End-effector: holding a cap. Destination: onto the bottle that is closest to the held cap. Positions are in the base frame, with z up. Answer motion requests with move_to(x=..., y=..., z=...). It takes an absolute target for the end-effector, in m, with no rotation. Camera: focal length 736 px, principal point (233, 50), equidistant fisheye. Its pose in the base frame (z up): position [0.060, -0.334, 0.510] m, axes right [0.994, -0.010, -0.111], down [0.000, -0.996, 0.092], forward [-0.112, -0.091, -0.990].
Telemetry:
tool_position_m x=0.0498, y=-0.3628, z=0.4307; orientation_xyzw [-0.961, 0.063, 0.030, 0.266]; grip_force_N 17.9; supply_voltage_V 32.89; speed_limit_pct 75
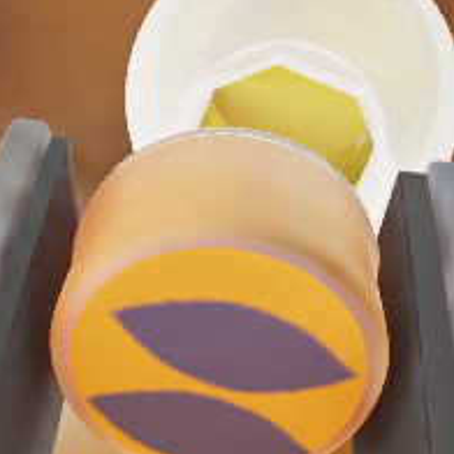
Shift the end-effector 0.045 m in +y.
move_to(x=0.0498, y=-0.3178, z=0.4307)
